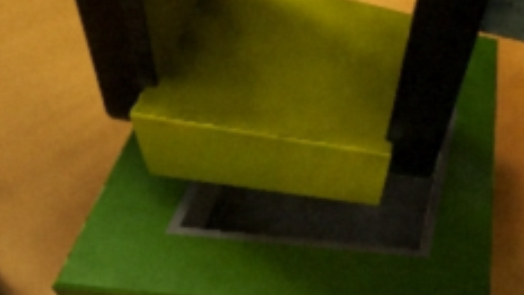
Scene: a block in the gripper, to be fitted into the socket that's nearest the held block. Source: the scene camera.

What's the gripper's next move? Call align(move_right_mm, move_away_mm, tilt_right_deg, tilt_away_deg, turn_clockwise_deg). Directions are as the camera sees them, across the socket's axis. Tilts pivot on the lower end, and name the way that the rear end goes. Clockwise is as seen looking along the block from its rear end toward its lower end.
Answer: align(5.0, -4.1, -2, 5, 0)
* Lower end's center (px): (297, 121)
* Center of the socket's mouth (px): (332, 161)
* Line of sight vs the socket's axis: 37 degrees
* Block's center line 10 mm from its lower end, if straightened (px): (295, 73)
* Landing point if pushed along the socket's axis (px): (297, 139)
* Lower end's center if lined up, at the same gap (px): (332, 143)
